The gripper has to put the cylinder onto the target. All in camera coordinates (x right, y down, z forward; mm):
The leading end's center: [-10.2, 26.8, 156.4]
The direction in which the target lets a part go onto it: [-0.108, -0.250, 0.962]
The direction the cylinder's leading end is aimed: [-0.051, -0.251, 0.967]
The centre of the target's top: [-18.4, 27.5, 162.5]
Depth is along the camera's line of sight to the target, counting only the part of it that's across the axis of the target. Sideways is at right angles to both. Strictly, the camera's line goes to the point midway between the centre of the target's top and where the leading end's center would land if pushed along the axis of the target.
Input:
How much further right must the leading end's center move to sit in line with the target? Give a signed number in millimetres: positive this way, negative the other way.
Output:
-7.6
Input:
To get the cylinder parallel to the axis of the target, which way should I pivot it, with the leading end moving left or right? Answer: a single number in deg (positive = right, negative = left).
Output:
-3
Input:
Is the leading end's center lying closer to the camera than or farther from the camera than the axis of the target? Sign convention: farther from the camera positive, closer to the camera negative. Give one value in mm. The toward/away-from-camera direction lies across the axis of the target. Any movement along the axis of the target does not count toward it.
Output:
-1.9
